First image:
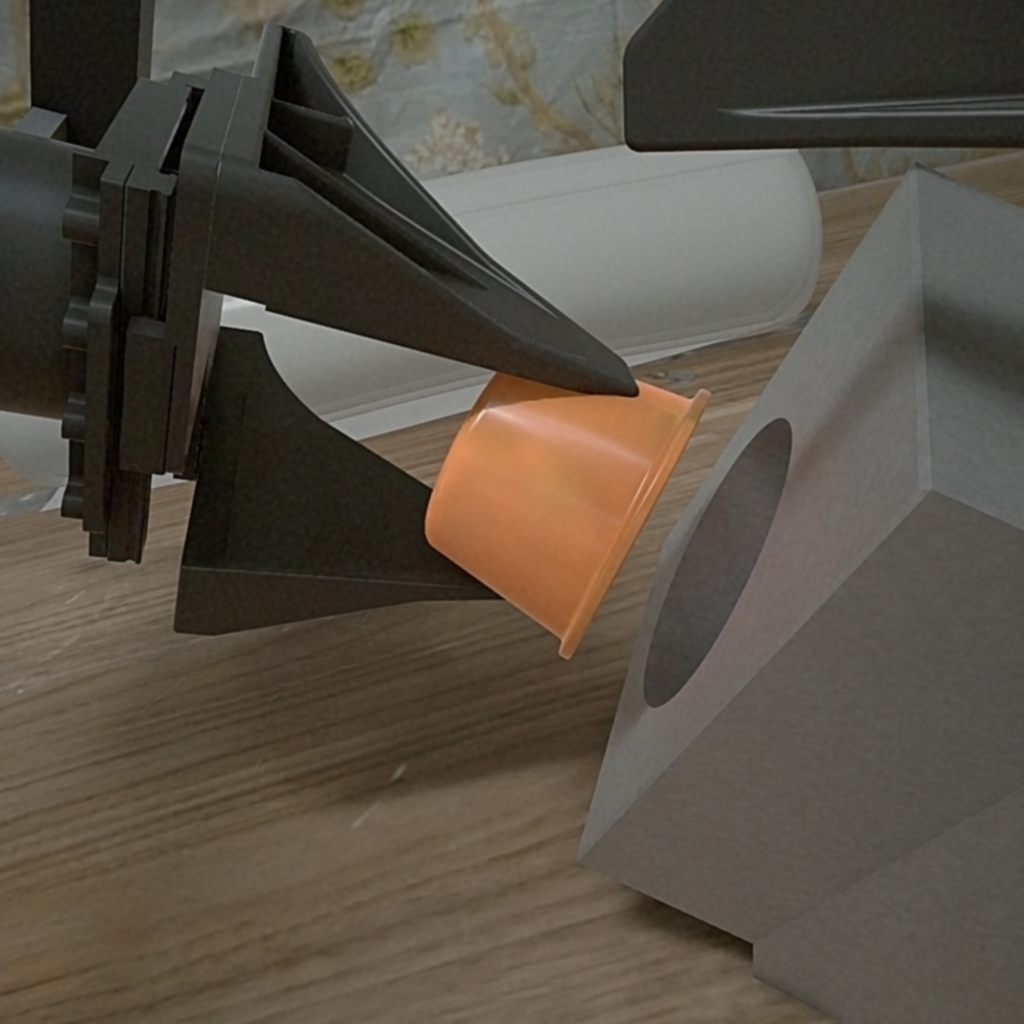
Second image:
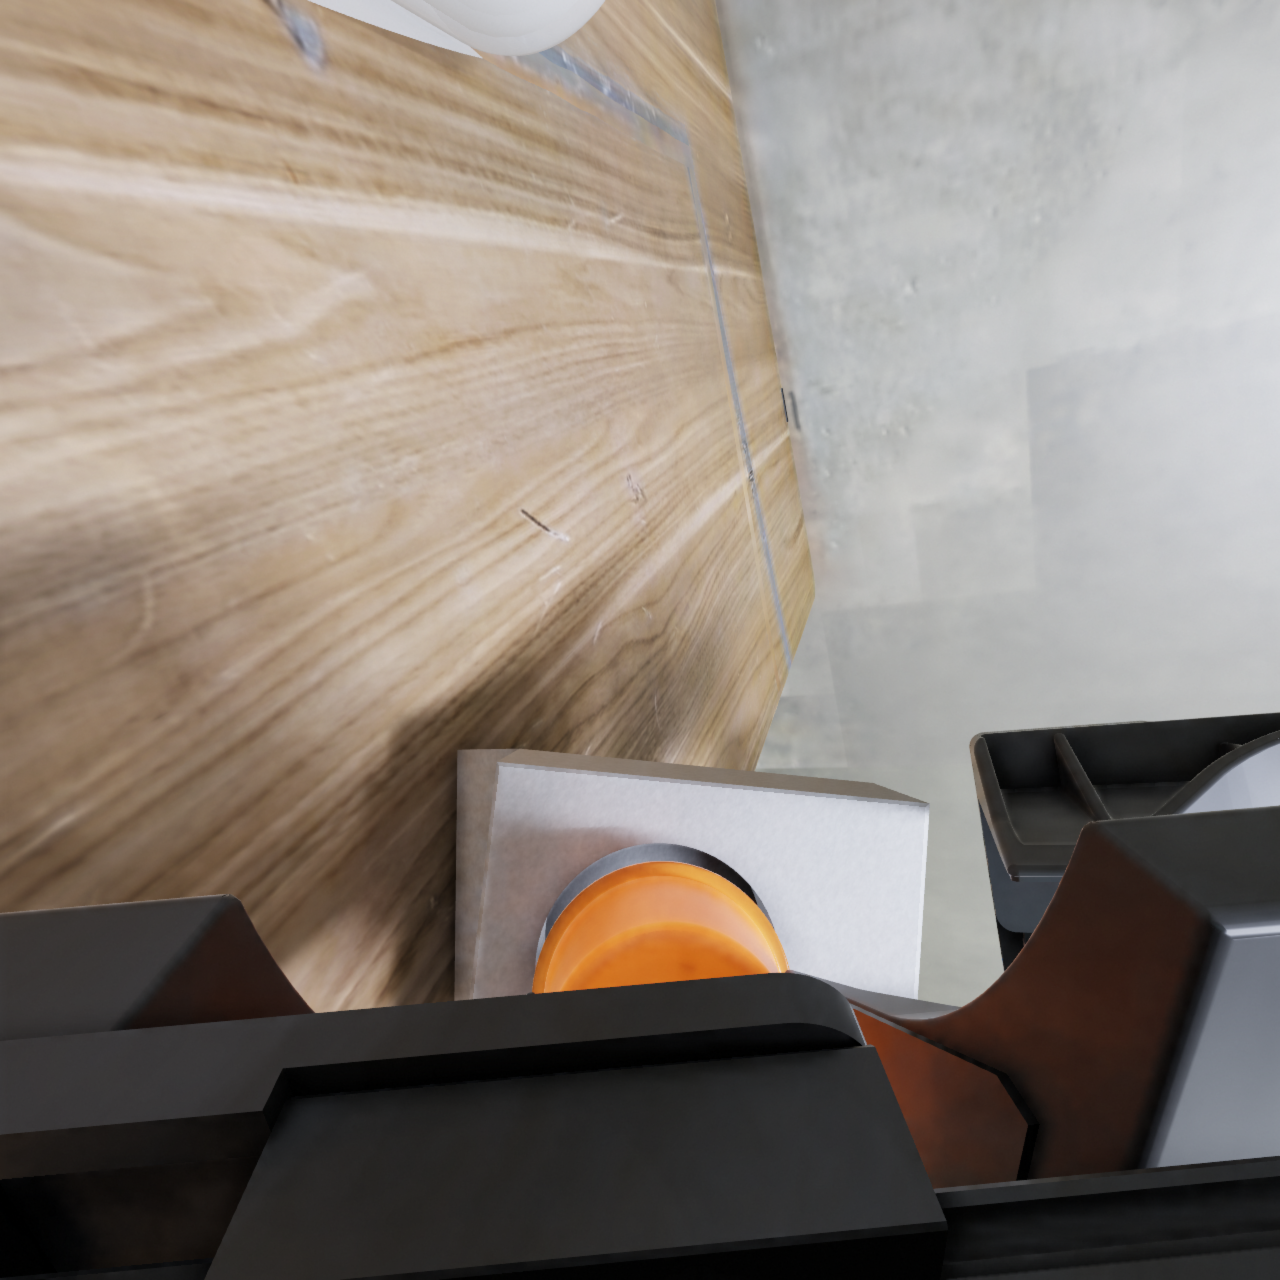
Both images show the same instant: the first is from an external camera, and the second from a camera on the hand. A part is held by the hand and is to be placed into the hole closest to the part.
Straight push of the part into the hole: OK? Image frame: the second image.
Not yet. Swing the part's rear end 7° away from the camera, pivoting on its leading end. Then push it straight in.
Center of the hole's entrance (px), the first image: (711, 561)
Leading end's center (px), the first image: (639, 527)
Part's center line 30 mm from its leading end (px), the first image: (514, 461)
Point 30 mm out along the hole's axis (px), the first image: (580, 501)
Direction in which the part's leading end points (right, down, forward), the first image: [0.87, 0.47, -0.12]
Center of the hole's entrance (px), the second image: (658, 968)
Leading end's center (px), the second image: (662, 996)
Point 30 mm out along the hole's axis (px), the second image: (666, 1026)
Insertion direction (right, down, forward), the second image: [-0.03, 0.08, 1.00]
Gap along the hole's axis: 16.4 mm
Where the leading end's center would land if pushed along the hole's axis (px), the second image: (658, 967)
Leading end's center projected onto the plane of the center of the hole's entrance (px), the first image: (711, 560)
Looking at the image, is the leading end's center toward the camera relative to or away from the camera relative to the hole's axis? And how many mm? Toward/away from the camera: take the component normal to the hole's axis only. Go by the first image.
Away, 0.3 mm
